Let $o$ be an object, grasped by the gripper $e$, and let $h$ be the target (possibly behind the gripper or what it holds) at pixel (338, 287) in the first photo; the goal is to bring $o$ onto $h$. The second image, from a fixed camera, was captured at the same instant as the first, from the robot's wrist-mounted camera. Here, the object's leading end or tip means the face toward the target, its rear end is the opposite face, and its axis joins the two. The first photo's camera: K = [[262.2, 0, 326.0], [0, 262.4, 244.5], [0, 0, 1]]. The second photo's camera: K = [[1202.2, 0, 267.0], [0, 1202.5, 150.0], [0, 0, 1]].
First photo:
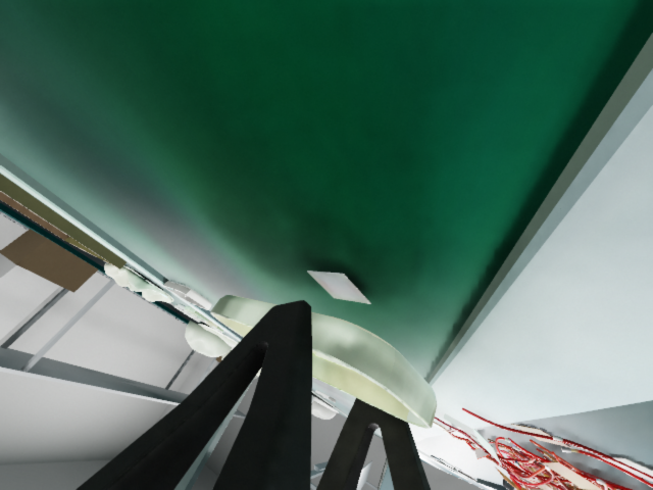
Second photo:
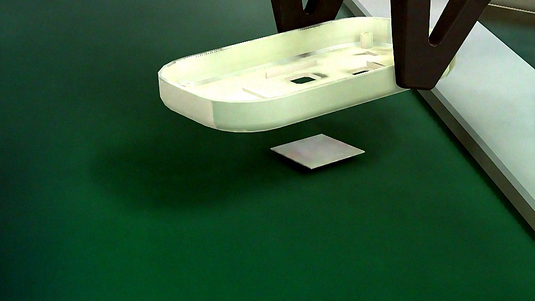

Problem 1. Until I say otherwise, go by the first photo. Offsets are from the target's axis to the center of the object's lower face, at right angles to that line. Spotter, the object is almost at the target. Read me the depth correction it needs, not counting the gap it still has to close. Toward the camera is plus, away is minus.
+2.8 mm

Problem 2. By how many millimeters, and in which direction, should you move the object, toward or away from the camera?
2.8 mm toward the camera

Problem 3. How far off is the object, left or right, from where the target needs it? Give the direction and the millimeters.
1.0 mm left

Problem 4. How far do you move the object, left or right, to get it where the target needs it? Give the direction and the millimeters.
1.0 mm right
